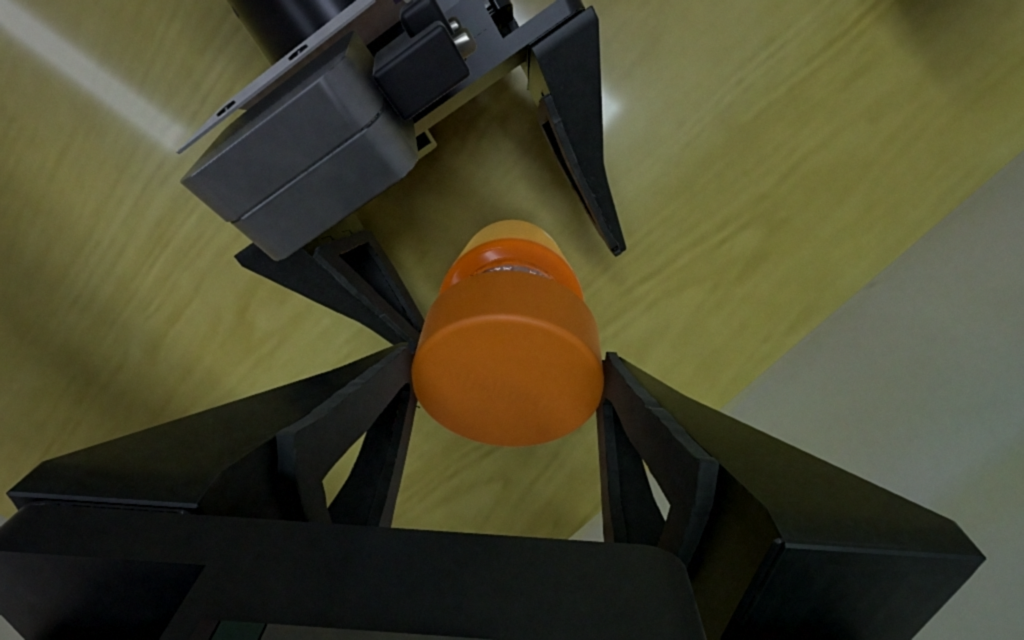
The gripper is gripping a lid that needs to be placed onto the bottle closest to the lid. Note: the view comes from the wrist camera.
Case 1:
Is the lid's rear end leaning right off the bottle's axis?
no

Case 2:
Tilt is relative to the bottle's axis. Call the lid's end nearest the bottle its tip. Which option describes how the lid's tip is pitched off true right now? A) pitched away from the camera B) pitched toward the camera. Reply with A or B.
B

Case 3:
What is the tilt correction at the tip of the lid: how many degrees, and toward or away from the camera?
23° away from the camera

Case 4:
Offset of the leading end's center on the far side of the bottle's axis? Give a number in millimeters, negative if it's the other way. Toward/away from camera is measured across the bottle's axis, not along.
0.2

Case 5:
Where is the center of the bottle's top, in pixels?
[509, 330]

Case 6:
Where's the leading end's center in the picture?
[510, 342]

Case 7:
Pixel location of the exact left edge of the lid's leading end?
[424, 337]

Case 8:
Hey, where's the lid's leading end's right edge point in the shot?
[598, 347]

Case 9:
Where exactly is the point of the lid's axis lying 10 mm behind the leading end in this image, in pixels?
[508, 367]

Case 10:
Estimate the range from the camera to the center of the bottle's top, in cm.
14.4 cm

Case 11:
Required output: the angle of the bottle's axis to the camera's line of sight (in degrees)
18

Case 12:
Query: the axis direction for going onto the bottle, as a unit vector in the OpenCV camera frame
[0.01, -0.29, 0.96]

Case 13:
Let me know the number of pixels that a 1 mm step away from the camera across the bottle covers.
3.1

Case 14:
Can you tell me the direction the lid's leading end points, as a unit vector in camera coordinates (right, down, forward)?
[0.06, -0.64, 0.77]

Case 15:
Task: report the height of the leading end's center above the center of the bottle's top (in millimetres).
10.5

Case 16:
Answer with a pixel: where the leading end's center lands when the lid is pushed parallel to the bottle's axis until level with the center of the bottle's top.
[511, 331]
